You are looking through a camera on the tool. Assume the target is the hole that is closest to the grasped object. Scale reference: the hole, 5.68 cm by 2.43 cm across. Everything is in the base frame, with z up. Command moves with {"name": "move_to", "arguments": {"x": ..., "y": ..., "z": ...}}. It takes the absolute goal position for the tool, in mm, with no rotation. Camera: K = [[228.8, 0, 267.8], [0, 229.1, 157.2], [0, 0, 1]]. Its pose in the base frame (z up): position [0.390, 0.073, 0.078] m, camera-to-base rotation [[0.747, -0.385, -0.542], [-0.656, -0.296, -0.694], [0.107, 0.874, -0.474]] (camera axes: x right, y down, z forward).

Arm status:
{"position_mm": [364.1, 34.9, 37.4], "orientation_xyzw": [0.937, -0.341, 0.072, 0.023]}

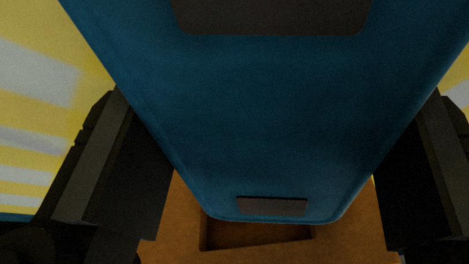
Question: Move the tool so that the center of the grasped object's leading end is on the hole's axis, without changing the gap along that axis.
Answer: {"name": "move_to", "arguments": {"x": 357.4, "y": 40.7, "z": 42.3}}
